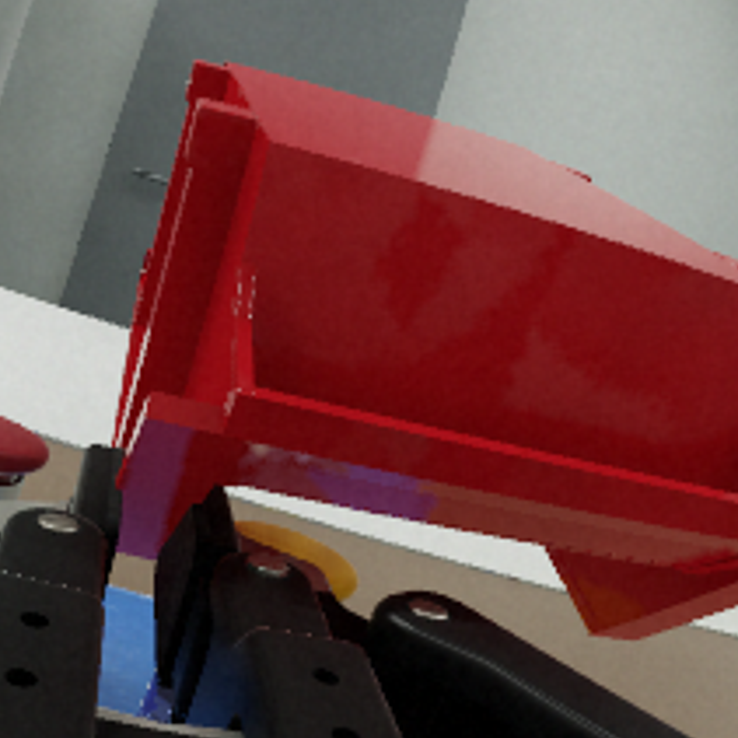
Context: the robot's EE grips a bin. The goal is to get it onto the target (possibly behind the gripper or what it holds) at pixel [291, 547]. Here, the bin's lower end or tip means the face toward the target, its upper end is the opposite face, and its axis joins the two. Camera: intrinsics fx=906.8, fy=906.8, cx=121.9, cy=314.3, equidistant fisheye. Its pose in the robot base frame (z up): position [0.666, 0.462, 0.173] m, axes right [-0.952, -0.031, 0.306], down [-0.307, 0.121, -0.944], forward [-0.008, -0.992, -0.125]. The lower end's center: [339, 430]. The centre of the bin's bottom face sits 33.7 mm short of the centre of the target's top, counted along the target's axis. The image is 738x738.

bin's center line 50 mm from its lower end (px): [404, 241]
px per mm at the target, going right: 3.8
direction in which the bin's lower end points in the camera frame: [-0.22, 0.91, 0.35]
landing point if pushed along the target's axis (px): [293, 551]
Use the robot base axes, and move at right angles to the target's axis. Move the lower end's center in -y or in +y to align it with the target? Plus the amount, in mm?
Unclear from this view: probably between 6.0 mm -y and 5.0 mm +y. A closer look or another angle would help.
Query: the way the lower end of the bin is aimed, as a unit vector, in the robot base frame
[-0.07, -0.23, -0.97]
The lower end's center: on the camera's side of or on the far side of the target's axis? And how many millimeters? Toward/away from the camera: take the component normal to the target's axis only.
Unclear from this view: probably between 13.0 mm to the camera's side and 0.0 mm. I'd look again from closer, or from another side.
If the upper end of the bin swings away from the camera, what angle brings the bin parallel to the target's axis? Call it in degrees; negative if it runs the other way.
14.2
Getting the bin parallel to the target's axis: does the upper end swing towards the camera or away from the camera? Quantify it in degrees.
away, 14.2°
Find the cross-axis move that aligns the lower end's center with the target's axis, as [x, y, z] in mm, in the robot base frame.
[-0.2, -3.4, 0.0]
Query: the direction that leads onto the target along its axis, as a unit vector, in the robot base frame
[0.00, 0.00, -1.00]
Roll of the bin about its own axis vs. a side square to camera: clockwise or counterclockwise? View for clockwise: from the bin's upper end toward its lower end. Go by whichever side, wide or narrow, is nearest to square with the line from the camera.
counterclockwise
